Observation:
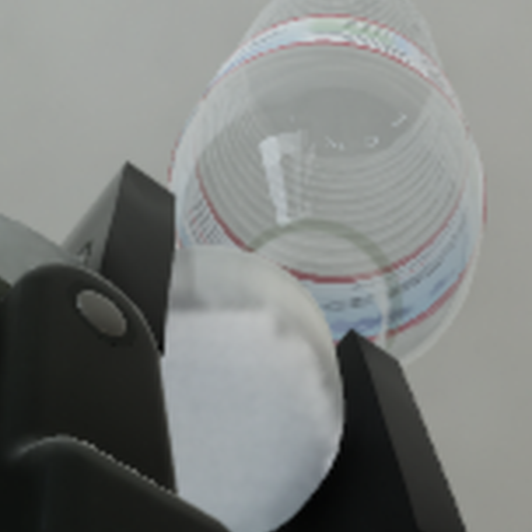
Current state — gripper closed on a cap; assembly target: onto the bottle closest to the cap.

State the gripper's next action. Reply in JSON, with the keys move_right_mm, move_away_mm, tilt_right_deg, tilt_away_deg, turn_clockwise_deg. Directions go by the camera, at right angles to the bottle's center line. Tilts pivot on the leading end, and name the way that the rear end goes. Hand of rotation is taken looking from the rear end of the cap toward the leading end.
{"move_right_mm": 11.9, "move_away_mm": 12.7, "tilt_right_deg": -9, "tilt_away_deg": 2, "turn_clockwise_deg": 0}
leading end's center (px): (204, 368)
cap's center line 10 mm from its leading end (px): (205, 420)
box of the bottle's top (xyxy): [232, 262, 386, 407]
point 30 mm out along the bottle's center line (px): (294, 459)
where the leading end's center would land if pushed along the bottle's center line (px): (245, 237)
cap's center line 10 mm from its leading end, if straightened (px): (188, 420)
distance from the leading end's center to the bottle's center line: 17.4 mm
